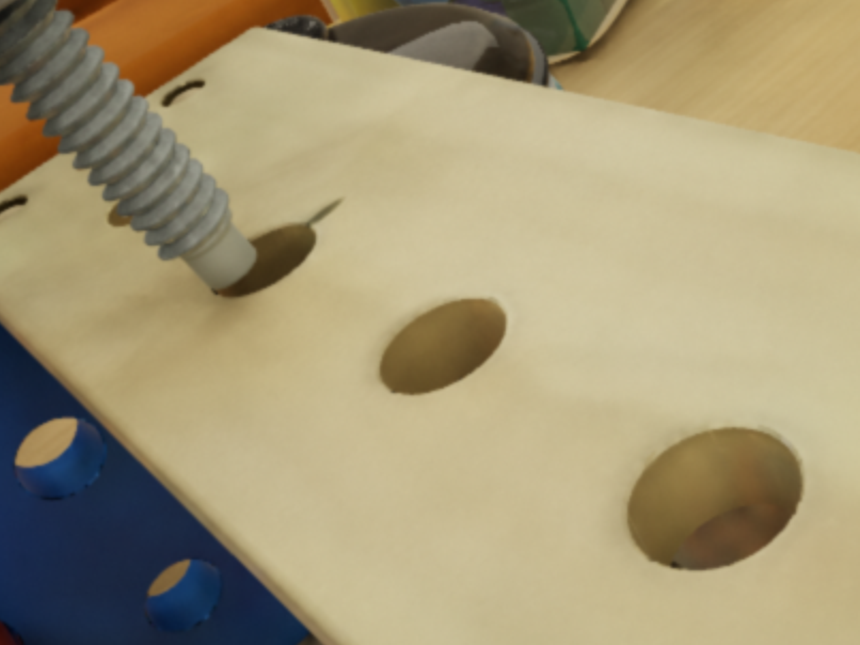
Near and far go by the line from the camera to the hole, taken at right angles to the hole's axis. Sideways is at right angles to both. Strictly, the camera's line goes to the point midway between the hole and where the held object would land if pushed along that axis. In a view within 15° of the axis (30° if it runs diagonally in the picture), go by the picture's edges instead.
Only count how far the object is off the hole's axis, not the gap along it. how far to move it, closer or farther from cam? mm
farther, 2.6 mm
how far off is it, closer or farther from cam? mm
closer, 2.6 mm
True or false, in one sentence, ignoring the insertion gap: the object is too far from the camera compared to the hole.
False, it is not too far from the camera.
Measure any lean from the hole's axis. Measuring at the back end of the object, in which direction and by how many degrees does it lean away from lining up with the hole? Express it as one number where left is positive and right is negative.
+7°
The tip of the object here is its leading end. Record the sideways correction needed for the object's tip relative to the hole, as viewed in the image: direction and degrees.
Left, 7°
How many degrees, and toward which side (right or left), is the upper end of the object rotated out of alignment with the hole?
7° to the left
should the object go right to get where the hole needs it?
yes
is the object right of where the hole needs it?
no
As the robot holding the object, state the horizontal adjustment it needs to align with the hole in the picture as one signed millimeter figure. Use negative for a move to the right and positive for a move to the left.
-3.9 mm
